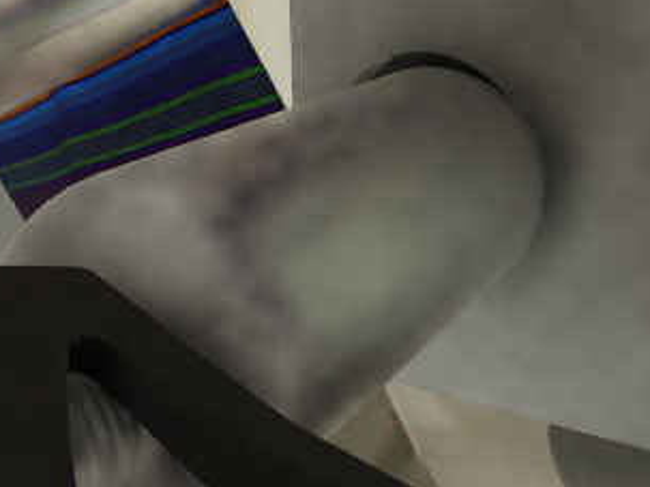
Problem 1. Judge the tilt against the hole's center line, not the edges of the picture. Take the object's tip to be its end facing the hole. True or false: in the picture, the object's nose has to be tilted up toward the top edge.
True
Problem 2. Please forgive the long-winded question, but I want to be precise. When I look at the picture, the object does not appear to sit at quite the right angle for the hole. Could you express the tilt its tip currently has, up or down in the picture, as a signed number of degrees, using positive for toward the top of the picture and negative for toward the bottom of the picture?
-4°
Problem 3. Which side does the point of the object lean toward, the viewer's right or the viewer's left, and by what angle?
The viewer's left, 3°
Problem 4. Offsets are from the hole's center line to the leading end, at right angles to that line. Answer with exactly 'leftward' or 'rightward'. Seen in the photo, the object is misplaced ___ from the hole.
rightward
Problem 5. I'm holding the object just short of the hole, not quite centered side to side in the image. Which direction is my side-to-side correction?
Leftward.
